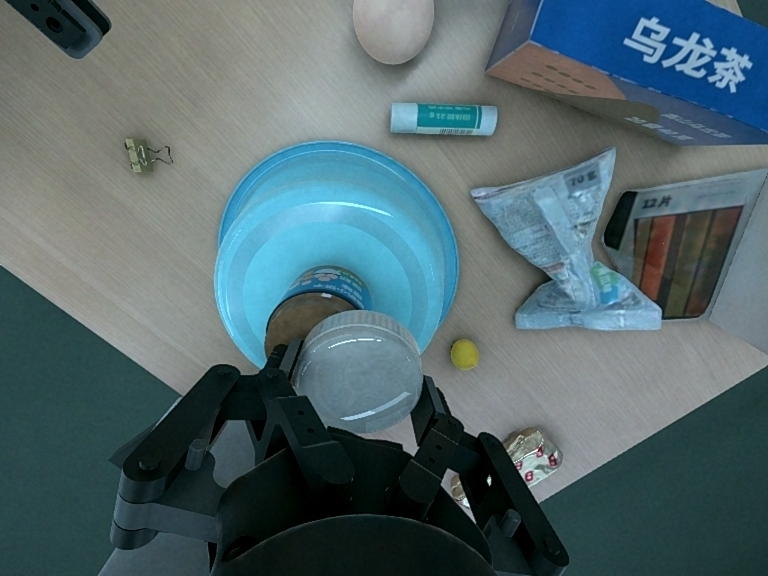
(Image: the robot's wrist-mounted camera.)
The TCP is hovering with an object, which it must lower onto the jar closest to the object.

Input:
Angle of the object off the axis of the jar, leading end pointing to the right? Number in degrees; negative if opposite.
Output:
-1
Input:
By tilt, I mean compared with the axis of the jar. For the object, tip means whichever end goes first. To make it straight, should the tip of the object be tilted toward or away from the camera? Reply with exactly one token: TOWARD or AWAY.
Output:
AWAY
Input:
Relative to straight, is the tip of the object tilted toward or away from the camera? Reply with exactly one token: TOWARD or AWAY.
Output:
TOWARD
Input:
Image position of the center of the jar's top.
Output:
(315, 350)
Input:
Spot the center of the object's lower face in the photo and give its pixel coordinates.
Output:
(360, 361)
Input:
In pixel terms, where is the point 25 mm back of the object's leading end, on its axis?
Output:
(358, 391)
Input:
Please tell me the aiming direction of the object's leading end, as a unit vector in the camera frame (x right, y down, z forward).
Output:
[-0.02, -0.42, 0.91]
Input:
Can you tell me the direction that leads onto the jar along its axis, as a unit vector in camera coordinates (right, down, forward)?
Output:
[-0.01, -0.38, 0.93]
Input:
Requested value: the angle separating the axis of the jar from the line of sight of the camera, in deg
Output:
34°
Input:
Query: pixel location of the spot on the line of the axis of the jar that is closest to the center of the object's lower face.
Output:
(312, 359)
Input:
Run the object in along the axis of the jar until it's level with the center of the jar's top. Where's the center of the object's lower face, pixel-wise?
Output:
(361, 353)
